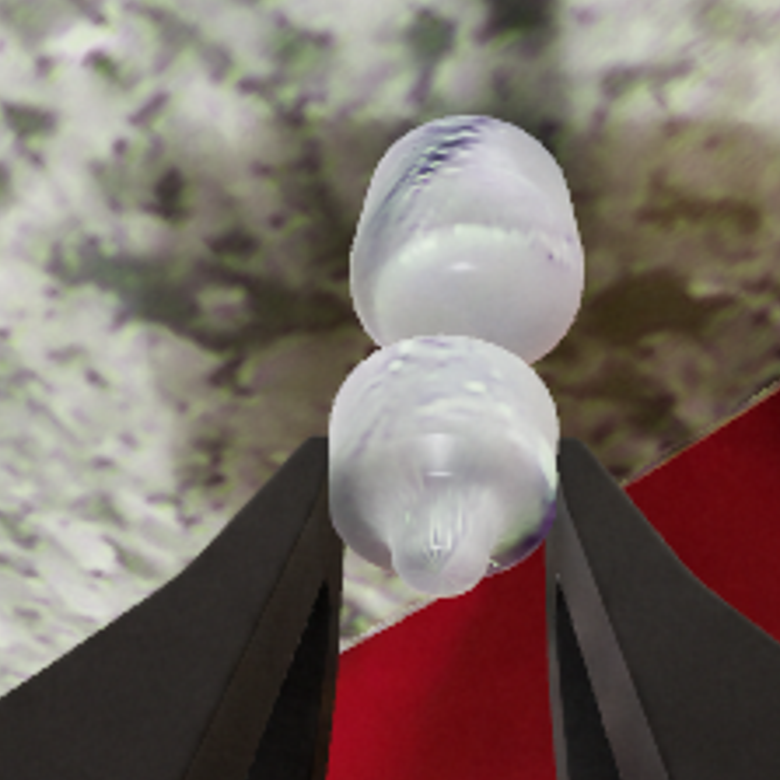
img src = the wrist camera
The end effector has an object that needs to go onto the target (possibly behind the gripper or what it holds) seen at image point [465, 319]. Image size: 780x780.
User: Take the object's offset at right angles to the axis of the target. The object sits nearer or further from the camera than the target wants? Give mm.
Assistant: Nearer, 2.0 mm.
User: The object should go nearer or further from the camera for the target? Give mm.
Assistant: Further, 2.0 mm.
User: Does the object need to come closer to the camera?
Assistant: No.
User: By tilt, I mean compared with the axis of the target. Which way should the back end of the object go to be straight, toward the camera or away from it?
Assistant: Toward the camera, by 2°.
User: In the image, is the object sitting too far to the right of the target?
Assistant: No
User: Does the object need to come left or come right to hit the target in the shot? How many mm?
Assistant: Right, 2.0 mm
